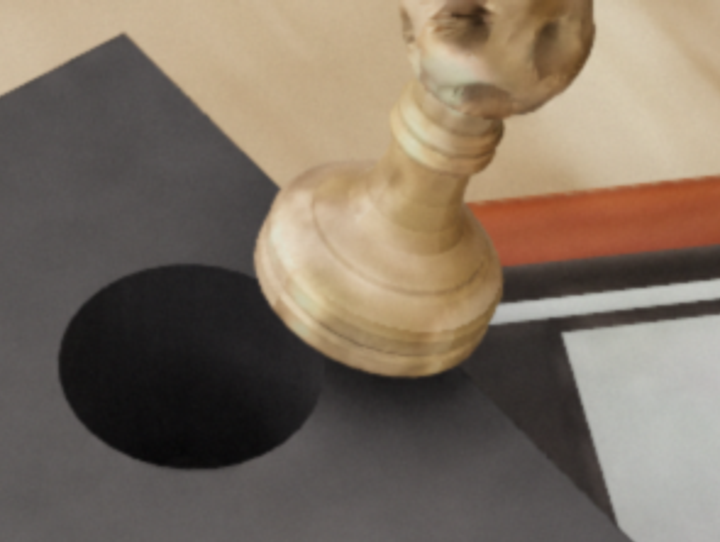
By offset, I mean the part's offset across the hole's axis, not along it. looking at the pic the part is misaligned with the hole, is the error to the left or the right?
to the right

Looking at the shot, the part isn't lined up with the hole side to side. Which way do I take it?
Left

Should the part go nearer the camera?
Yes

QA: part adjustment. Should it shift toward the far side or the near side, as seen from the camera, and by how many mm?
Near side, 5.8 mm

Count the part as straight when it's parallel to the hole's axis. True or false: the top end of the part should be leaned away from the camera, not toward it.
False

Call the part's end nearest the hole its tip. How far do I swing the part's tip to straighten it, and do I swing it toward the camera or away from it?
6°, away from the camera

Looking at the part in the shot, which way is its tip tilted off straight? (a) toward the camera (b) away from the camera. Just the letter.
a

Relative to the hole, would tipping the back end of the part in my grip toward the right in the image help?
No

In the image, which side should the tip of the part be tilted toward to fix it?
Right

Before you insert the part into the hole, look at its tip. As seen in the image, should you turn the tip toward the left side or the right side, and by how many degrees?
The right side, 15 degrees
